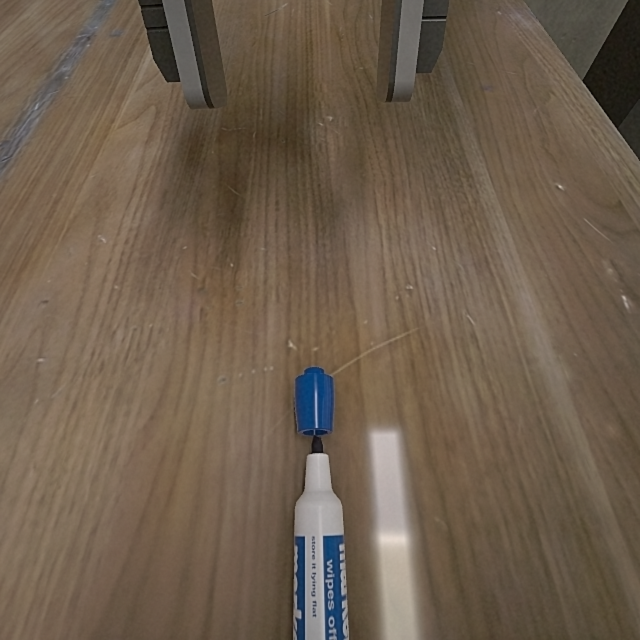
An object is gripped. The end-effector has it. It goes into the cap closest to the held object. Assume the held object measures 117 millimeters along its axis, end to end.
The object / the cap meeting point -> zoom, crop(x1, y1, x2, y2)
crop(250, 410, 360, 520)
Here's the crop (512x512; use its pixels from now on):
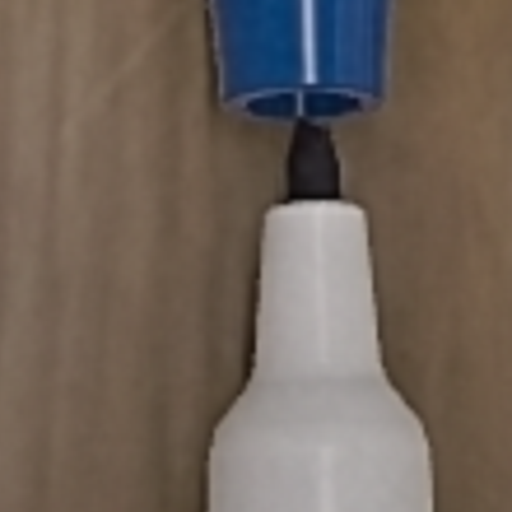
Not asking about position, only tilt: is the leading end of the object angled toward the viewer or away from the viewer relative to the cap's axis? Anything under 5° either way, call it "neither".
neither
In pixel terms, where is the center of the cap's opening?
(303, 106)
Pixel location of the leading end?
(306, 110)
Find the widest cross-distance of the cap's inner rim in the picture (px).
116
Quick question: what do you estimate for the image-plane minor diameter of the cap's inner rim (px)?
25
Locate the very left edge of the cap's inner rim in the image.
(245, 107)
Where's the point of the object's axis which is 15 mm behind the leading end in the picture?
(309, 289)
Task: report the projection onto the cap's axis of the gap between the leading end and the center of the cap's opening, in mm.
0.8
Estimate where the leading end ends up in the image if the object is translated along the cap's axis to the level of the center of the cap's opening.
(306, 101)
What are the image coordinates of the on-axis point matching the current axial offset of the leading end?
(303, 114)
